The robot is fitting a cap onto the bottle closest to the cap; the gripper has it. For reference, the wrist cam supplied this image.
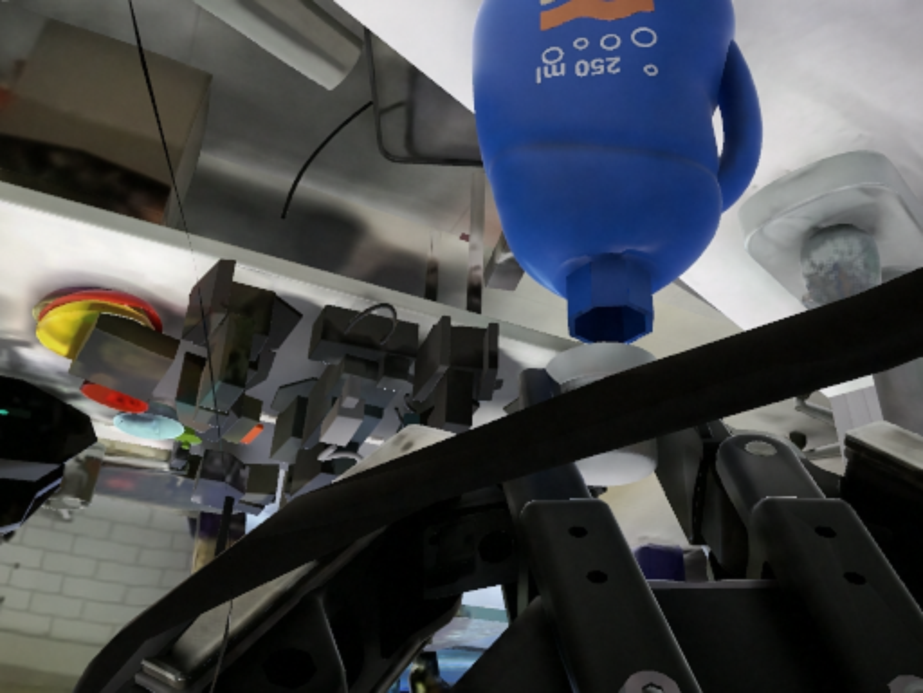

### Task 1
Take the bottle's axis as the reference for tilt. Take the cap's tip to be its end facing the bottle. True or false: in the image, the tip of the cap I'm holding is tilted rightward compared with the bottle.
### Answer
False

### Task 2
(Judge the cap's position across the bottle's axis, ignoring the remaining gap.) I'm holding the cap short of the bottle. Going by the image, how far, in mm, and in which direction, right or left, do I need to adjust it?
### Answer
2.5 mm, right

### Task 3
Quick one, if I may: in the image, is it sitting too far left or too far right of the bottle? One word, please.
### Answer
left

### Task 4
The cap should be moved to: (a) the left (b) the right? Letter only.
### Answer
b

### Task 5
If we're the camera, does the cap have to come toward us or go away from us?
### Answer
toward us

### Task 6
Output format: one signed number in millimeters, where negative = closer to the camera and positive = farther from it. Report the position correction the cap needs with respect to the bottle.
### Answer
-1.9

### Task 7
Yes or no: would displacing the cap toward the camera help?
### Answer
Yes
